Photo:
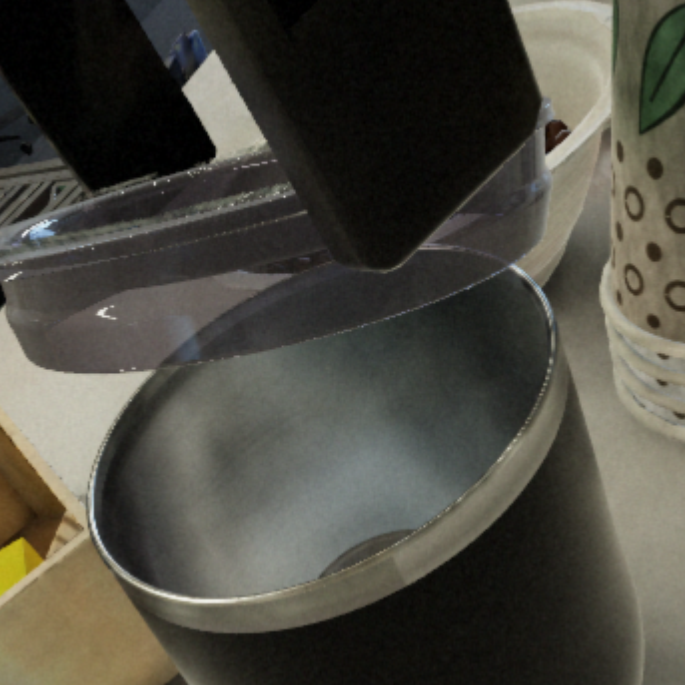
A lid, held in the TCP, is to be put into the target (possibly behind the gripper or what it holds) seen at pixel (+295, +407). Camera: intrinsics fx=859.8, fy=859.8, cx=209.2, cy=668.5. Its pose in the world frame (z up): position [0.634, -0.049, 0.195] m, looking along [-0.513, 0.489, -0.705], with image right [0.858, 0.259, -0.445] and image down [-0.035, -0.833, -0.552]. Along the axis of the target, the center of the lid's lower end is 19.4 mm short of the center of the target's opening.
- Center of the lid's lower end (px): [268, 287]
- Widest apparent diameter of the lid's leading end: 532 px
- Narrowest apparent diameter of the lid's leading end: 105 px
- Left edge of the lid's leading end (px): [21, 348]
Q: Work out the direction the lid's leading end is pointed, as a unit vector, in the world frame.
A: [-0.12, -0.36, -0.93]
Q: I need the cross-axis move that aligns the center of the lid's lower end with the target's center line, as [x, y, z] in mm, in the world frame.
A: [-3.3, -2.3, 0.0]
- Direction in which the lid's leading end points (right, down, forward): [0.22, 0.81, 0.54]
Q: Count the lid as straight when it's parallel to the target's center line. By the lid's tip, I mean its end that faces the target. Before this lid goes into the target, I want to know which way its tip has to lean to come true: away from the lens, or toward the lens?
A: Away from the lens
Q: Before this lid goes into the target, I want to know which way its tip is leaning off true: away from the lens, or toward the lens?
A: Toward the lens
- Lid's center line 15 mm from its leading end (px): [248, 170]
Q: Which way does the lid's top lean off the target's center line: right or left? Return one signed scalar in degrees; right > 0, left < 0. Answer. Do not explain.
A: 16
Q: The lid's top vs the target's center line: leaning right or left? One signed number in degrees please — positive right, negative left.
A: 16
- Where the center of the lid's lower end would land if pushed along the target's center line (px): [317, 393]
